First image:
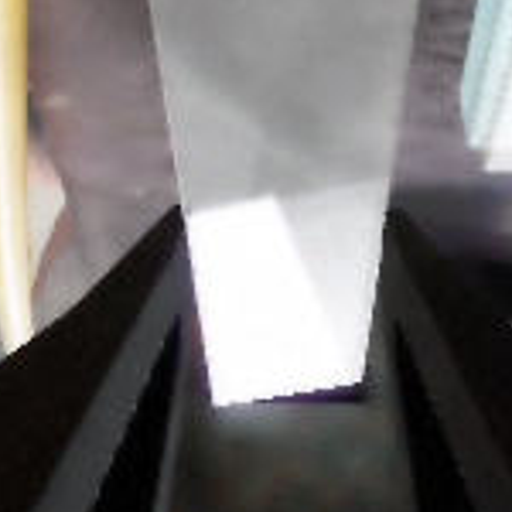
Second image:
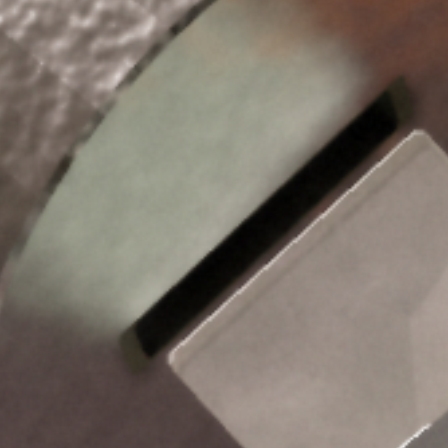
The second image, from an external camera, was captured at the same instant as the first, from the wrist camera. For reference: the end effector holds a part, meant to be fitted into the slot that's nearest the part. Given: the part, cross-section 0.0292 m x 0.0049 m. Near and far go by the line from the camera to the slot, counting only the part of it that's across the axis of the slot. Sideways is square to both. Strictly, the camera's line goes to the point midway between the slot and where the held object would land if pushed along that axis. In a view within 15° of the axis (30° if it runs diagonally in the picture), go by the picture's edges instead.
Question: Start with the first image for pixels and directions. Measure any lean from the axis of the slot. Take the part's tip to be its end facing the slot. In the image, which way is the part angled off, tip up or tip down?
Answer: Tip down

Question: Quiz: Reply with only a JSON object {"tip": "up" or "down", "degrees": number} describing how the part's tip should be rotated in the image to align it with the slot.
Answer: {"tip": "up", "degrees": 11}

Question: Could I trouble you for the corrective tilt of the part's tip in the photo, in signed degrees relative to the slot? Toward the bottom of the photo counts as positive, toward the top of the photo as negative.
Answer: -11°

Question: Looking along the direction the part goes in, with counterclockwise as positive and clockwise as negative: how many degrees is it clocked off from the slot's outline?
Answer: 10°

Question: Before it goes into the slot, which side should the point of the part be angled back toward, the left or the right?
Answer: It should be angled back toward the right.

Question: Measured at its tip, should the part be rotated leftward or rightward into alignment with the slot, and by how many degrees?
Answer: Rightward, 5°

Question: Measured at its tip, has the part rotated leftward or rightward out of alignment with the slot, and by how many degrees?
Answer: Leftward, 5°
